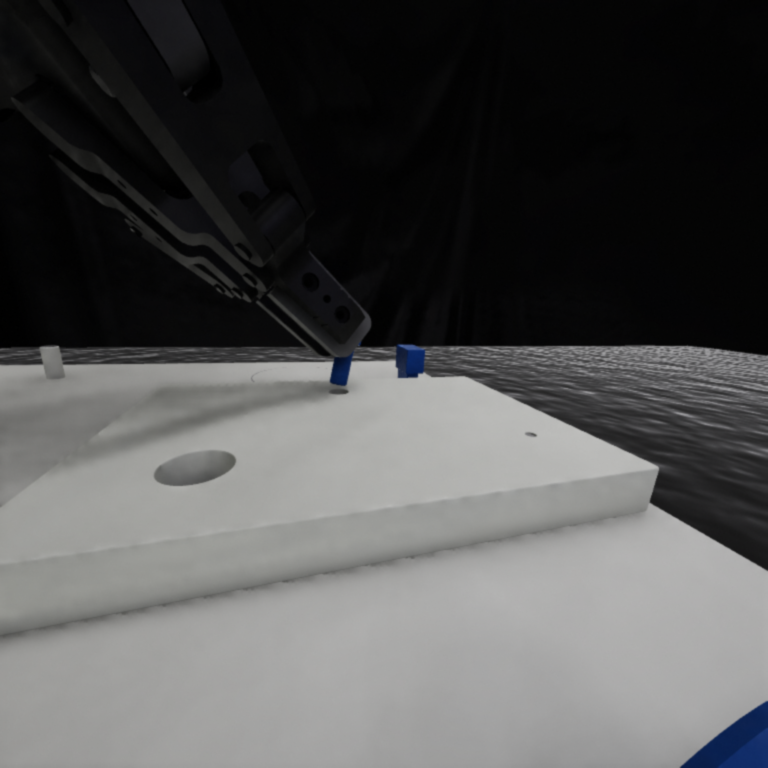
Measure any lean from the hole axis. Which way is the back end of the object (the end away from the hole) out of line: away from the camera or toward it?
Away from the camera

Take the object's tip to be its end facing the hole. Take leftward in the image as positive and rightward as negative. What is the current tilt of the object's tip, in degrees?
11°

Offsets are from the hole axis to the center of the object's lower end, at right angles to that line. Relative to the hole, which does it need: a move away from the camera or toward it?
toward

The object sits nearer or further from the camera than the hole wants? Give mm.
Further, 3.5 mm.

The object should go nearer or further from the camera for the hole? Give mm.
Nearer, 3.5 mm.
